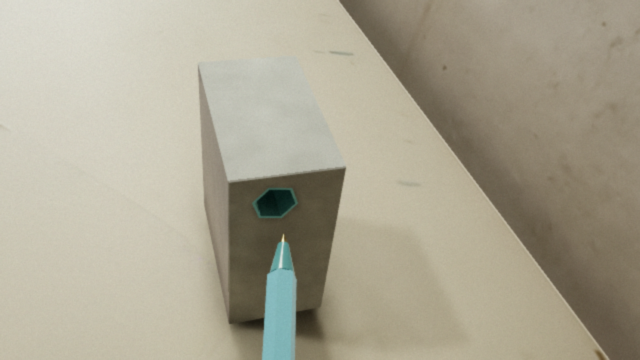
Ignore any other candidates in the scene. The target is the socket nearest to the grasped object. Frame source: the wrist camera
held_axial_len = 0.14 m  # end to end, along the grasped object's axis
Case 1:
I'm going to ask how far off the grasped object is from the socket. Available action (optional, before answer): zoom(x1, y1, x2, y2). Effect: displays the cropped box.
zoom(140, 110, 390, 360)
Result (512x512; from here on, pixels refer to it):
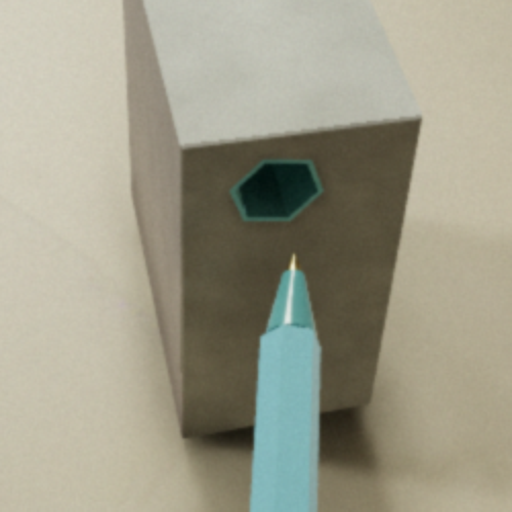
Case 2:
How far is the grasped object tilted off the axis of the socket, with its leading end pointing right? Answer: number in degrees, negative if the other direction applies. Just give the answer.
+16
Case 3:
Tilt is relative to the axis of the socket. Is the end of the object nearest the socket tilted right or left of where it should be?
right
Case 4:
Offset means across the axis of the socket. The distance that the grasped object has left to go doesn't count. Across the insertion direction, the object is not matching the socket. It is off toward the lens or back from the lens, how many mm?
Toward the lens, 5.0 mm.
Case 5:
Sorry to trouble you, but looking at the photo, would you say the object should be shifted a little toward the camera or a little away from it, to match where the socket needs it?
away
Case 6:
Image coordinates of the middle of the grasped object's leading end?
(294, 255)
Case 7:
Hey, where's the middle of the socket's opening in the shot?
(277, 190)
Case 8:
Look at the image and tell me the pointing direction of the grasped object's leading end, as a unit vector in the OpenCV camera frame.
[-0.01, -0.74, 0.68]
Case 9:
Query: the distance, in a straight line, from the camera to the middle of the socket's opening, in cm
18.3 cm
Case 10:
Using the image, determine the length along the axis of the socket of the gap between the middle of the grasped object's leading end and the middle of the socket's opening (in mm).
16.5
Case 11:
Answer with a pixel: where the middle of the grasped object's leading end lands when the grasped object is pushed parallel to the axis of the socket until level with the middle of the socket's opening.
(267, 170)
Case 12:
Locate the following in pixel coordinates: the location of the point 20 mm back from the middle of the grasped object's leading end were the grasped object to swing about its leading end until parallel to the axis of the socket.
(332, 374)
